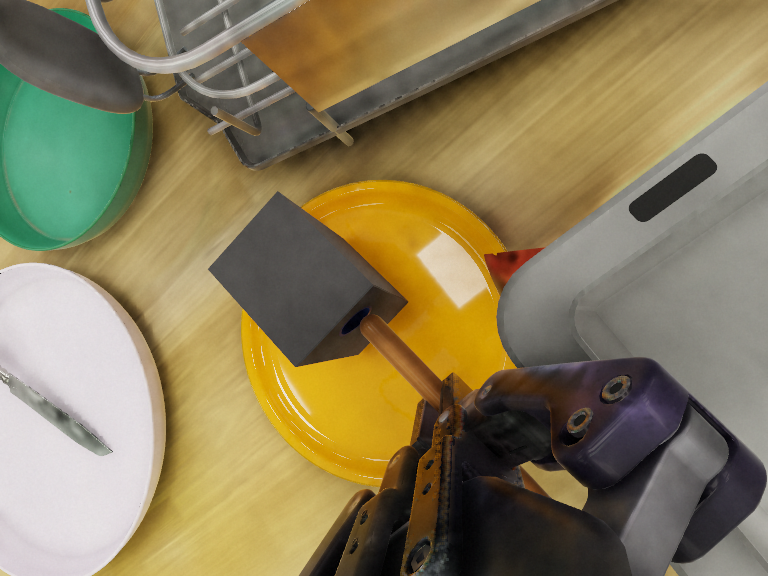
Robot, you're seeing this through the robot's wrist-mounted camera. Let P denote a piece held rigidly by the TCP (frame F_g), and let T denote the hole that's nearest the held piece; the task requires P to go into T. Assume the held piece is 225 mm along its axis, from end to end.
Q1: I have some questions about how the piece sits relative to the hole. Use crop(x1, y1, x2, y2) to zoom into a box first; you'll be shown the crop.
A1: crop(310, 280, 450, 420)
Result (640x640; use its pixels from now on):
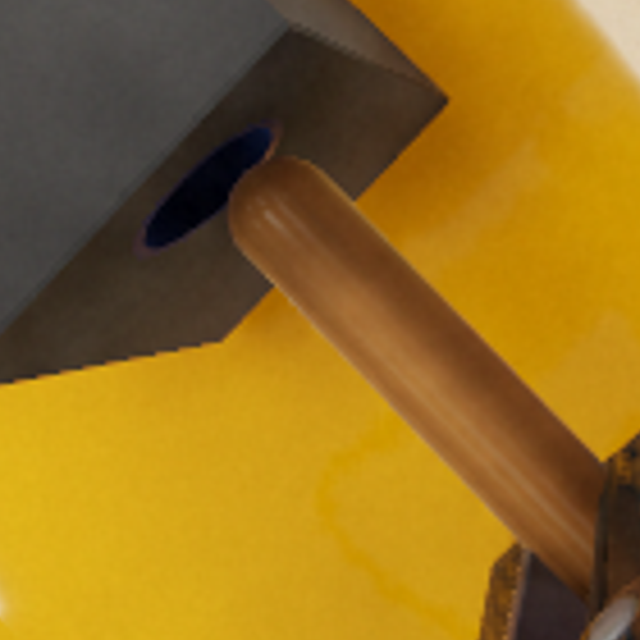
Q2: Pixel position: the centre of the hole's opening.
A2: [209, 188]
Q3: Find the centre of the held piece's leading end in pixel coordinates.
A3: [245, 172]
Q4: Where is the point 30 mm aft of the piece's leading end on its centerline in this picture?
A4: [474, 410]
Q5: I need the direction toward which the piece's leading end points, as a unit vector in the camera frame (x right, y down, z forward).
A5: [-0.70, -0.71, 0.10]
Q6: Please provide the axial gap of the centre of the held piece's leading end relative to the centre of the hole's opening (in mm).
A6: 2 mm
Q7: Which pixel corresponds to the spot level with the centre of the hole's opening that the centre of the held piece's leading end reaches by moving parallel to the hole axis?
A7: [227, 154]
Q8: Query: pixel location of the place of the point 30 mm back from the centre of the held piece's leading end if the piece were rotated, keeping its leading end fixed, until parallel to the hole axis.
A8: [478, 409]
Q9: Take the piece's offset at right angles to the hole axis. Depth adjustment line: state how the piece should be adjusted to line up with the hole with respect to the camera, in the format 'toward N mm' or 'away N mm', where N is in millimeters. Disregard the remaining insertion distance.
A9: away 5 mm
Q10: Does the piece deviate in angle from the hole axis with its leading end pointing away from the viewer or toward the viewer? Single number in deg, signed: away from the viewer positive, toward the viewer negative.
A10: -8
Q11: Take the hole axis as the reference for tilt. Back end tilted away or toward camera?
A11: away
